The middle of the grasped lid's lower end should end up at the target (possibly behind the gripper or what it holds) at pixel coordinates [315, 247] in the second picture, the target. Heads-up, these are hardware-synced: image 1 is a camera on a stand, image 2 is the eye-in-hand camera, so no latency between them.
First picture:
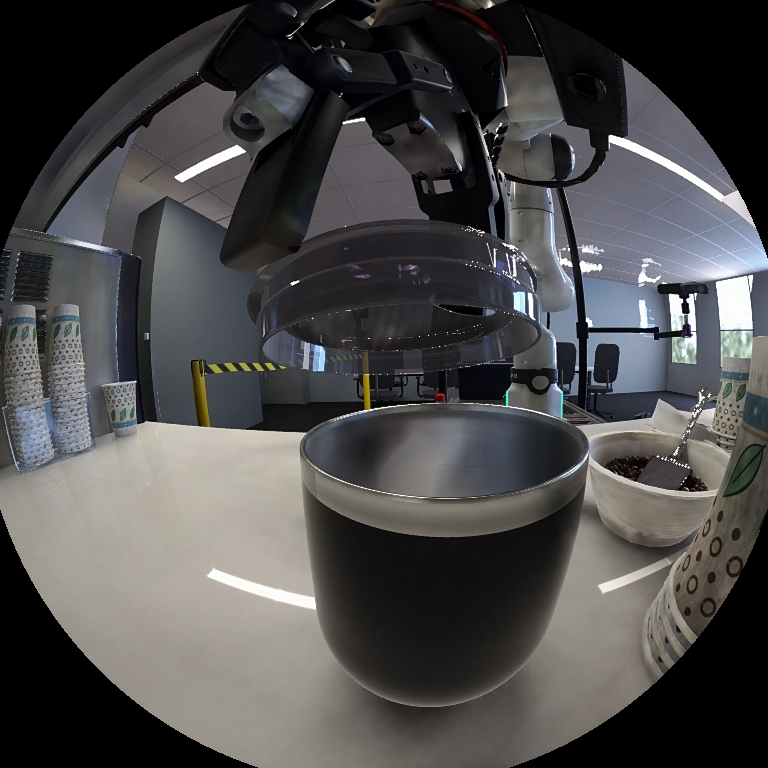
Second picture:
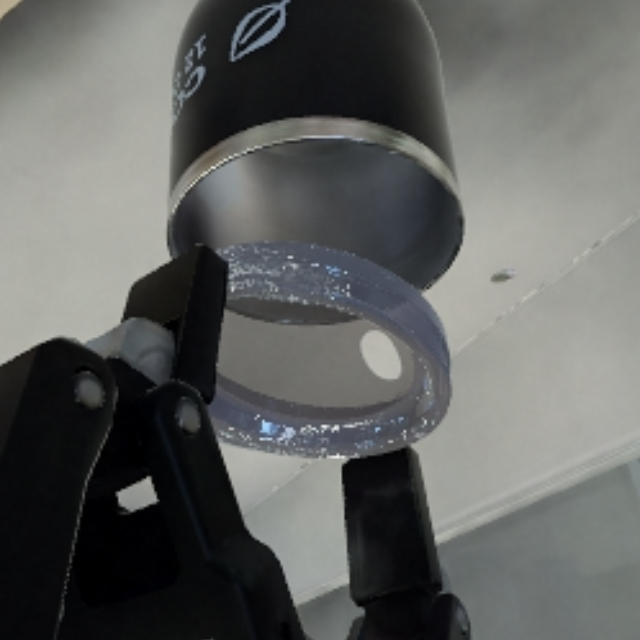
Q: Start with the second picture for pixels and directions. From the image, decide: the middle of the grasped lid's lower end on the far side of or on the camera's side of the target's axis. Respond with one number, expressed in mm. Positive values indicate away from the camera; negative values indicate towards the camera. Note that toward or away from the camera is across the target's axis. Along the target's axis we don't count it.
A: 10.8
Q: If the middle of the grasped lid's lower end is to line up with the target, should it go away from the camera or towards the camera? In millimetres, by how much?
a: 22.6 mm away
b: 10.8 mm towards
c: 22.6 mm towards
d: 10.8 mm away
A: b
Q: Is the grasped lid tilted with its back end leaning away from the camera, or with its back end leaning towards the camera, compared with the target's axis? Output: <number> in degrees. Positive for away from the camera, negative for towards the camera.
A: -4
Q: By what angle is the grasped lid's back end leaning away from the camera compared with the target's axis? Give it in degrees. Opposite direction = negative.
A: -4
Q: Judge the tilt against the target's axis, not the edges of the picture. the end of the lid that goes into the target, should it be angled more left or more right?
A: left
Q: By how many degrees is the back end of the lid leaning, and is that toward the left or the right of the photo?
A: 11°, toward the left.
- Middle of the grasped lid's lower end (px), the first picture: x=400, y=357
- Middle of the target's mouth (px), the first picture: x=444, y=429
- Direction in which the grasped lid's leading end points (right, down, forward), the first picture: [0.04, 0.99, -0.10]
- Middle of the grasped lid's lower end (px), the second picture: x=301, y=335
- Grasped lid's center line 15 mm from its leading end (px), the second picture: x=291, y=385
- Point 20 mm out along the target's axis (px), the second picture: x=319, y=310
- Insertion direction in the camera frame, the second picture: [-0.03, -0.76, 0.65]
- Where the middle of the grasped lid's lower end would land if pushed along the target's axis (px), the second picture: x=299, y=272
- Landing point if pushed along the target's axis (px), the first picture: x=403, y=431
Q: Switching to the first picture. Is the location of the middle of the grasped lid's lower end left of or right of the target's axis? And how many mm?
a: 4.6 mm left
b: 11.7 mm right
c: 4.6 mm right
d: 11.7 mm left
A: d
